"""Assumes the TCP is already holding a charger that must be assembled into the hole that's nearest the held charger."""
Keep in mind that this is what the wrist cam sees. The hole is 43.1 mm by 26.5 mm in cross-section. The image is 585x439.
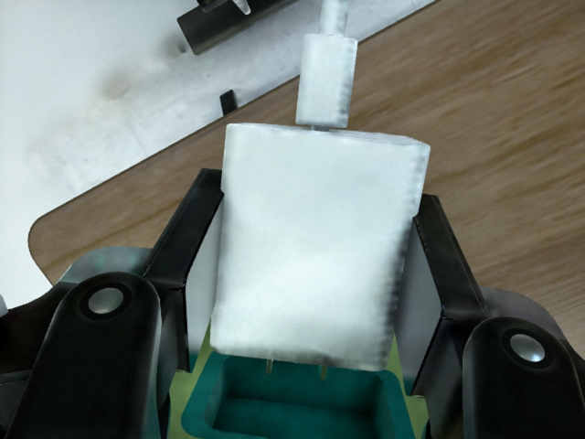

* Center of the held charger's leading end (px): (295, 370)
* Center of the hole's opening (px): (301, 398)
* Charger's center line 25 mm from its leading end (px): (307, 272)
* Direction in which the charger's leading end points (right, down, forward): [-0.11, 0.97, 0.24]
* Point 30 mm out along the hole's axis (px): (318, 286)
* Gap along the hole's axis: 6 mm
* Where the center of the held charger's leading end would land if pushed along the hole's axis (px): (292, 391)
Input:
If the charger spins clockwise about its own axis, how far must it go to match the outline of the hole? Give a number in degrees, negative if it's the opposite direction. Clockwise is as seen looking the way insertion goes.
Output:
+1.5
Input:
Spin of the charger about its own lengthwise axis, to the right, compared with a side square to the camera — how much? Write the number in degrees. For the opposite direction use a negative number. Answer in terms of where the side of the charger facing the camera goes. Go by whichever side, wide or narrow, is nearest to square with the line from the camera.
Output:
+4.0
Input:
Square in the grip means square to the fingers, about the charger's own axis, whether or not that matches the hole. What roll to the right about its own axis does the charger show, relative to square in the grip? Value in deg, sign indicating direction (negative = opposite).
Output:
+1.6
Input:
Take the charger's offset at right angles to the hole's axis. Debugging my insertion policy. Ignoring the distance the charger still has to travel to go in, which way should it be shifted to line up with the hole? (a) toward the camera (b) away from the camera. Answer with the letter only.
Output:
a
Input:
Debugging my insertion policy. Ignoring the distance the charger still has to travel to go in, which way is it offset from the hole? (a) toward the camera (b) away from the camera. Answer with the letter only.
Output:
b
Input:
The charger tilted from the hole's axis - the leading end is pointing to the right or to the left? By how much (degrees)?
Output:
1.1° right
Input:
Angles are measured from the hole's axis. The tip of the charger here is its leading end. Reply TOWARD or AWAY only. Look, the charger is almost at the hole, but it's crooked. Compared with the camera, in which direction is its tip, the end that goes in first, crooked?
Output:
TOWARD
